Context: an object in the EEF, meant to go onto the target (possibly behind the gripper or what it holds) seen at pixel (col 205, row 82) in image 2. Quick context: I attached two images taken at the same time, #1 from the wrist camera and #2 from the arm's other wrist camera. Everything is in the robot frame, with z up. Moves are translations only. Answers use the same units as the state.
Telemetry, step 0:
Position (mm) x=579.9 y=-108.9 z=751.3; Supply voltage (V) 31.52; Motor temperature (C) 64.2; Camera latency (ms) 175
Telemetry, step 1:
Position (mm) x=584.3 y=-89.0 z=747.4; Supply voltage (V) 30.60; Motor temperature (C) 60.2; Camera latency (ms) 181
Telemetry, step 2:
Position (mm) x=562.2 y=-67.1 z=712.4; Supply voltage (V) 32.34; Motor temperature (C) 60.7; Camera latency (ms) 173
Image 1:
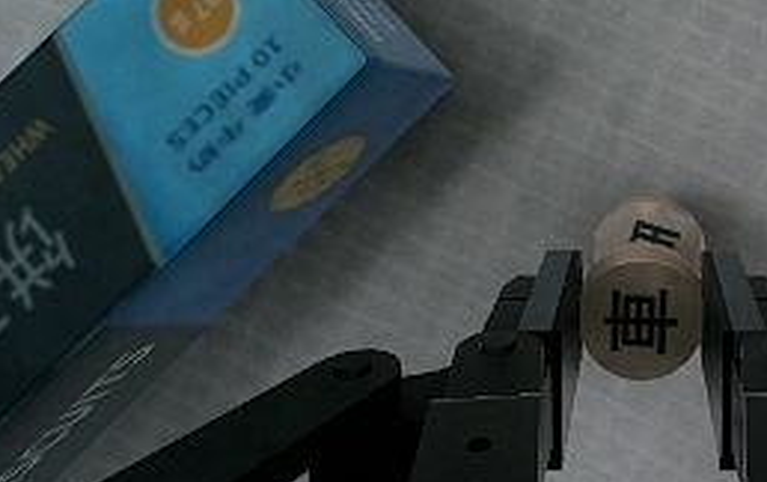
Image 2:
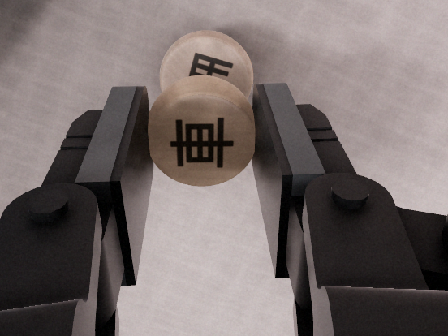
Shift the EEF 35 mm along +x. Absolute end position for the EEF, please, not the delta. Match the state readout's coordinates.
x=597.2 y=-67.1 z=712.4
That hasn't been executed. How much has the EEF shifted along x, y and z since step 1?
x=-22.1 y=21.9 z=-35.0
